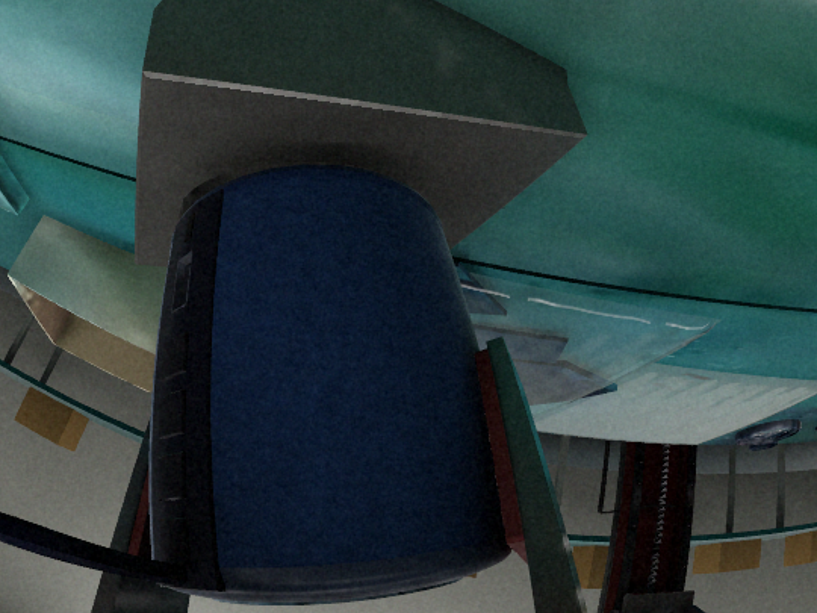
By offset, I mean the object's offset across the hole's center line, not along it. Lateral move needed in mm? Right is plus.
-3 mm

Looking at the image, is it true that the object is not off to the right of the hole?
No

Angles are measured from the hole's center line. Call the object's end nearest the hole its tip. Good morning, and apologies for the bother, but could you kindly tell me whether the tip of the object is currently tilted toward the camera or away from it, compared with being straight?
Away

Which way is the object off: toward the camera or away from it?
Toward the camera, 22 mm.
